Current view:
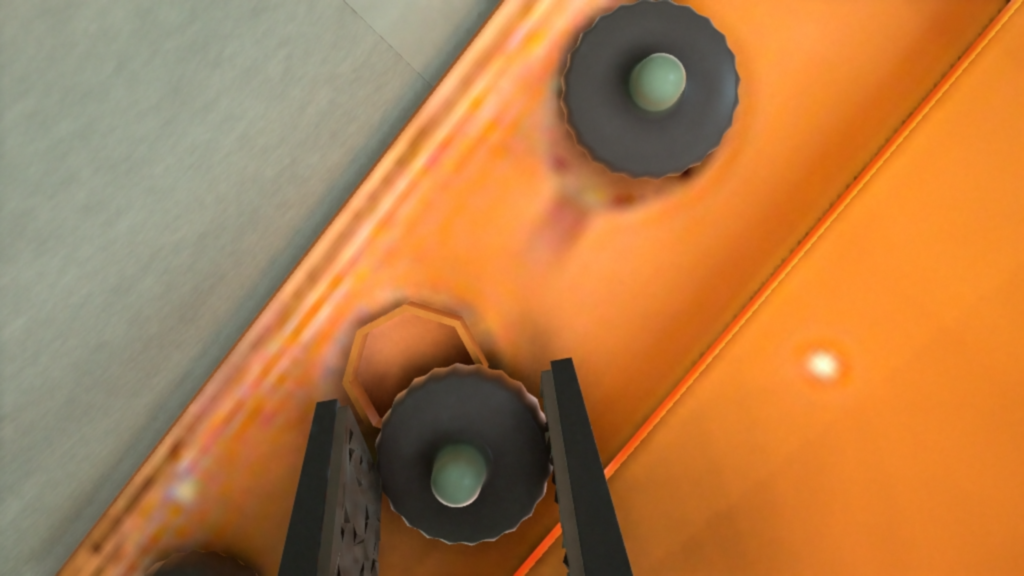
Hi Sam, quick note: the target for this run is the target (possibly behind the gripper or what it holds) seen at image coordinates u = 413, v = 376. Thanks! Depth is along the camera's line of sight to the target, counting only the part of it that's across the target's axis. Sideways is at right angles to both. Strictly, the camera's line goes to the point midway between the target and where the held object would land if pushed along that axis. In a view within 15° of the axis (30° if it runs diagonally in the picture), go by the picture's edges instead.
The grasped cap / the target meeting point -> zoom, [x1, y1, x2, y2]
[230, 126, 680, 576]
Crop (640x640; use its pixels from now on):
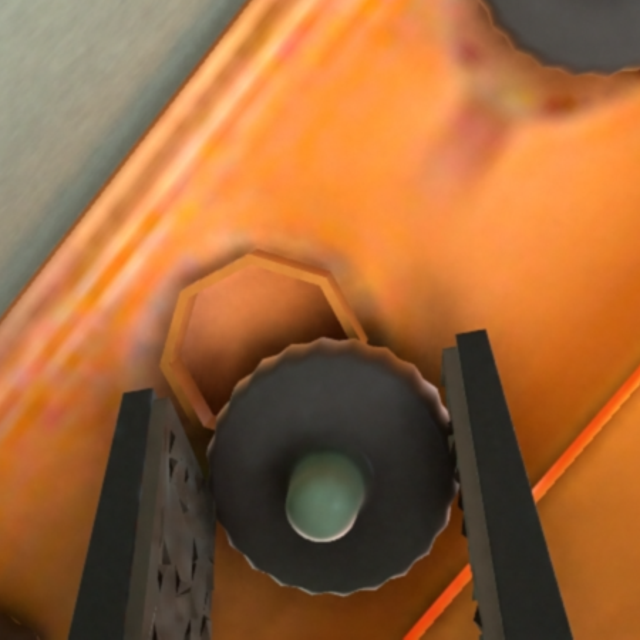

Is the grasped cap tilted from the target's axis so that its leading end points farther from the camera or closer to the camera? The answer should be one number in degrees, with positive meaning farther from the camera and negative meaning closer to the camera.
+1

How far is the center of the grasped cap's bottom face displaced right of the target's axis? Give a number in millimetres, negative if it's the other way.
+17

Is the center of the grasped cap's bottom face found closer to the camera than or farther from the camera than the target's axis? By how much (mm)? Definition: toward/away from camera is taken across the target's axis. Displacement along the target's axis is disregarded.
7 mm farther

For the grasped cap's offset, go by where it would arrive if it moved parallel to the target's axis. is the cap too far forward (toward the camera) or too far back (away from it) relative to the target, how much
too far back, 7 mm

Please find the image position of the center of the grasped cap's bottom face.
(336, 456)

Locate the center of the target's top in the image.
(261, 356)

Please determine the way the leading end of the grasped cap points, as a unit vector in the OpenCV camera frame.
[0.03, -0.10, 0.99]

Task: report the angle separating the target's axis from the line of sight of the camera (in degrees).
15

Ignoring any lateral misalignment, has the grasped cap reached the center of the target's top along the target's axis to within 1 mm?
no

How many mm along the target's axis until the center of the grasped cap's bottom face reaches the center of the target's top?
3 mm

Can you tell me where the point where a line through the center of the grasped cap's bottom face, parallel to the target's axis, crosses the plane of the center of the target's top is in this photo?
(338, 450)
